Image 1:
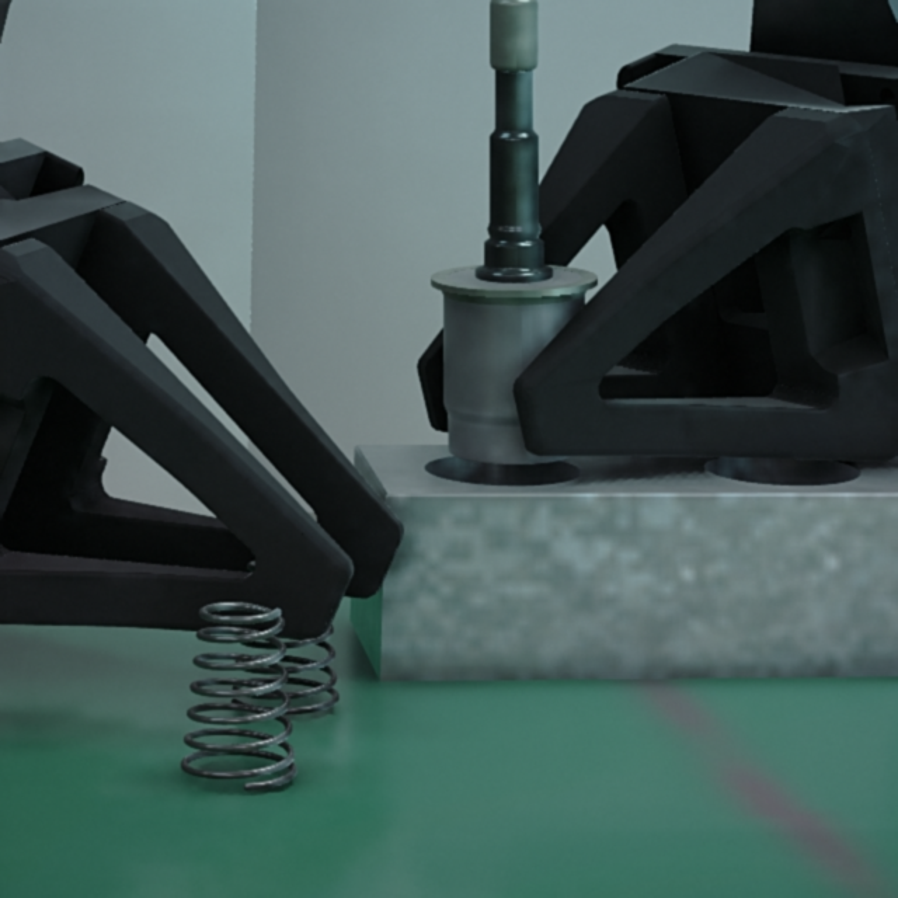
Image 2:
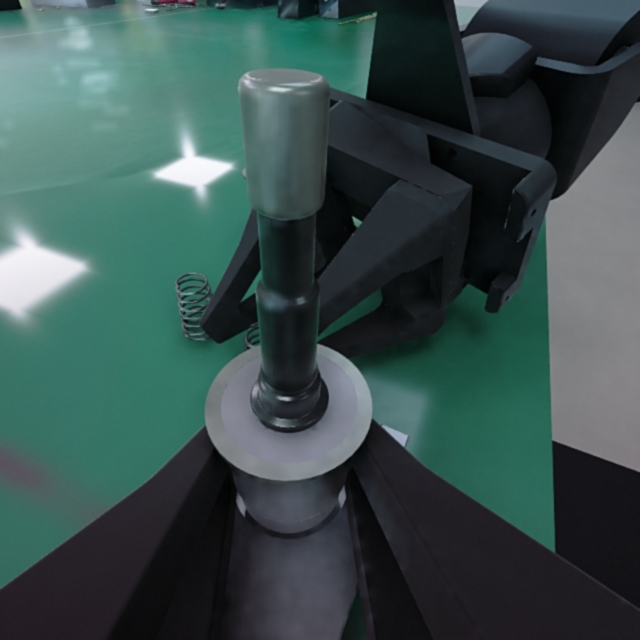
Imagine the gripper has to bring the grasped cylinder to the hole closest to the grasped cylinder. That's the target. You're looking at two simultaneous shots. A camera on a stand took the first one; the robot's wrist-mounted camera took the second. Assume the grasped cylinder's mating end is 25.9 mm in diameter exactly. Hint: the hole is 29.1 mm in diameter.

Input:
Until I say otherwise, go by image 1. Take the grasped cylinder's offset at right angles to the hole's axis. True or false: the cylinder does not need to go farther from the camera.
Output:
True
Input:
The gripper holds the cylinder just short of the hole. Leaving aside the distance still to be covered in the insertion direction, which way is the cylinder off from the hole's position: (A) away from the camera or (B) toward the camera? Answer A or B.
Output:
A
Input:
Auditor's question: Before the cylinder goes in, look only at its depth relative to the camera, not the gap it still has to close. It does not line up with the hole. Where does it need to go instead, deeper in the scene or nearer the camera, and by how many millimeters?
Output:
Nearer the camera, 1.5 mm
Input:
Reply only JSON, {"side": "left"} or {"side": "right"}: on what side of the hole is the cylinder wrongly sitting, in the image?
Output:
{"side": "right"}
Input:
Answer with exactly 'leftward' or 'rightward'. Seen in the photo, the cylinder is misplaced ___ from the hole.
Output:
rightward
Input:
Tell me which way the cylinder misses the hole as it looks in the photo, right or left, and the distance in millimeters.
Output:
Right, 1.9 millimeters
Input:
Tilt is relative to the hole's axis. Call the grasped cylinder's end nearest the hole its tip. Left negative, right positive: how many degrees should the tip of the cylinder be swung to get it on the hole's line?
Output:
-2°
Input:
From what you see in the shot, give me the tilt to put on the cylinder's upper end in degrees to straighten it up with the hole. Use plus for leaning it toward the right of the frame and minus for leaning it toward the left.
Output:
2°
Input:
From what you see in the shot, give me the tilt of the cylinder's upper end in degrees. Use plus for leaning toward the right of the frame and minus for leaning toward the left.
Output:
-2°
